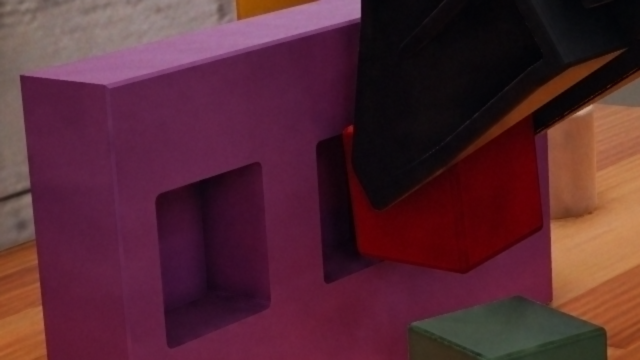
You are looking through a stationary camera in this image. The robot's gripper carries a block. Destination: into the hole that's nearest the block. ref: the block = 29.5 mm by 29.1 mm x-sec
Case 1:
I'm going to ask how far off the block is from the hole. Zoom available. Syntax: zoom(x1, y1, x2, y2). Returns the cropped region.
zoom(200, 0, 560, 360)
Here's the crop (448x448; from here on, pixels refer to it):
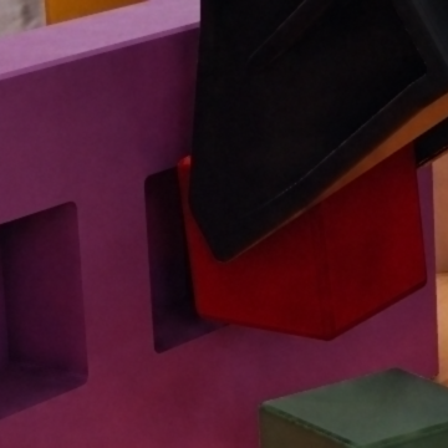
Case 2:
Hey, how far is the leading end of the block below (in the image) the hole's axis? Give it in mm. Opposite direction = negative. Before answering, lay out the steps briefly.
Leading end at (236, 214), hole at (205, 246)
Gap along the axis ≈ 3.1 mm
Pushed straight in, it lands at (222, 212)
Its miss has a component of 35.2 px toward the top of the picture
Scale that way ≈ 5.67 px/mm
Offset = 35.2 / 5.67 = 6.2 mm
So: -6.2
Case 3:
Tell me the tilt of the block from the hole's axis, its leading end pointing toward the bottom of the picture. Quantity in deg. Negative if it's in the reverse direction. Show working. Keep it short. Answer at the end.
Leading end at (236, 214)
30 mm back along its center line: (373, 233)
If it were straight, that would be at (377, 233)
The difference has a component of 0.3 px toward the top of the picture
At about 5.94 px/mm, that's 0.3 / 5.94 = 0.1 mm
Its back end leans asin(0.1 / 30) = 0° that way
So: 0
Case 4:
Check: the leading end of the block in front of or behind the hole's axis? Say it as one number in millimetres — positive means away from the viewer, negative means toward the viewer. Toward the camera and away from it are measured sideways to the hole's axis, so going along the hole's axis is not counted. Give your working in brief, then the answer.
Leading end at (236, 214), hole at (205, 246)
Gap along the axis ≈ 3.1 mm
Pushed straight in, it lands at (222, 212)
Its miss has a component of 11.6 px away from the viewer
Scale that way ≈ 3.45 px/mm
Offset = 11.6 / 3.45 = 3.4 mm
So: 3.4
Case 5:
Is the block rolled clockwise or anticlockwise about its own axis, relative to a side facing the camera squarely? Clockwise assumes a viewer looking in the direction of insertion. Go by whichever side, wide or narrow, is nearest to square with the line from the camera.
anticlockwise
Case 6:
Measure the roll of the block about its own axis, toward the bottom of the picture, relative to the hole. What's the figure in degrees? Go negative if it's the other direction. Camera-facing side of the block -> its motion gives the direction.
6
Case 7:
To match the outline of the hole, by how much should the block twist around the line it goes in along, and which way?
Clockwise, 6°.
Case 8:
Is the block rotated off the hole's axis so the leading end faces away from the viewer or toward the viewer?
away
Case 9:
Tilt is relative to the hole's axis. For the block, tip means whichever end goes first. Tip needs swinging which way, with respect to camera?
Toward the camera.
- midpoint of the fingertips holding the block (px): (257, 210)
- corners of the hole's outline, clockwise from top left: (143, 177), (255, 140), (263, 310), (154, 355)
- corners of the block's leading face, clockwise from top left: (172, 160), (277, 111), (296, 265), (193, 320)
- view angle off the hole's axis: 52 degrees
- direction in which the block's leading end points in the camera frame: [-0.75, -0.11, 0.66]
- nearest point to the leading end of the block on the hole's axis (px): (219, 248)
